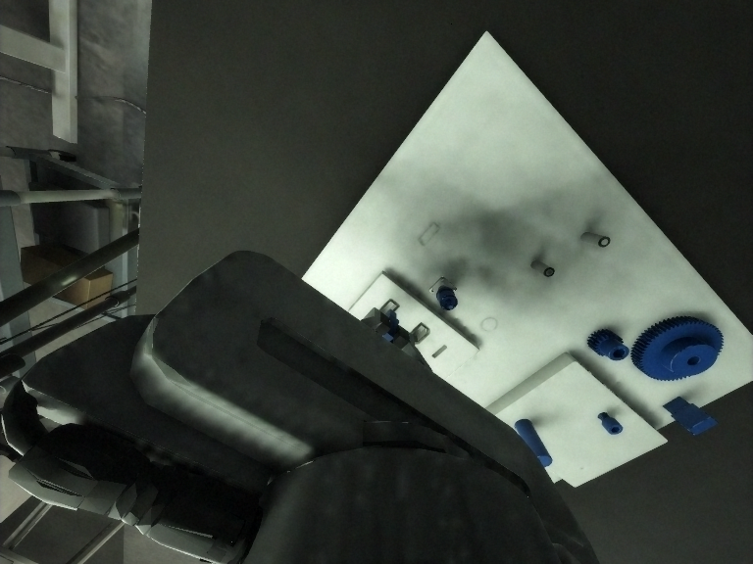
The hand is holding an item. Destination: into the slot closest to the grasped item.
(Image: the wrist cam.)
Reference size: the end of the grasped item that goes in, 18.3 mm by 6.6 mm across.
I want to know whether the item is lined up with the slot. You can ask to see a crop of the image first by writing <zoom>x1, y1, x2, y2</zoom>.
<zoom>330, 270, 430, 370</zoom>
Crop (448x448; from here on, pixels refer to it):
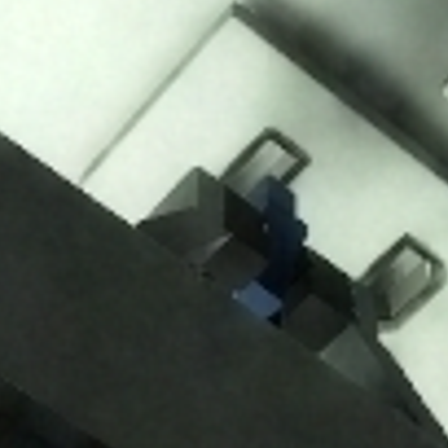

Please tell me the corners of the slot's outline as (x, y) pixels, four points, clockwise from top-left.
(269, 138), (298, 160), (235, 225), (206, 204)

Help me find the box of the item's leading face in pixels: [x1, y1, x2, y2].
[204, 172, 296, 255]

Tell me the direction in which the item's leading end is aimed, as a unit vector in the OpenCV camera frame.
[0.07, -0.43, 0.90]

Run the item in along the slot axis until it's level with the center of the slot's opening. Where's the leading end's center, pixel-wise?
(251, 173)

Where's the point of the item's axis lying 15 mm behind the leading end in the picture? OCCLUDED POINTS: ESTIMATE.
(246, 264)

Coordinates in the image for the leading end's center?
(249, 214)

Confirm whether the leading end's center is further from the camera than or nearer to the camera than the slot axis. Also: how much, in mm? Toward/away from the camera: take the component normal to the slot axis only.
2.1 mm nearer

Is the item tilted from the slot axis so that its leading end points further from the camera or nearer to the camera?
nearer

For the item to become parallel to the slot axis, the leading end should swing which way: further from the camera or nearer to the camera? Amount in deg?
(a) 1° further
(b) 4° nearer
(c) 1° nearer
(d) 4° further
d

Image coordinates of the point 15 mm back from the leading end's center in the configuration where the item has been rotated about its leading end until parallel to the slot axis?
(247, 259)

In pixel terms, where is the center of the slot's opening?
(252, 182)

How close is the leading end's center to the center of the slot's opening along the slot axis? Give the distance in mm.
16.1 mm

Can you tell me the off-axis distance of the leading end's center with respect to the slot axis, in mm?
2.1
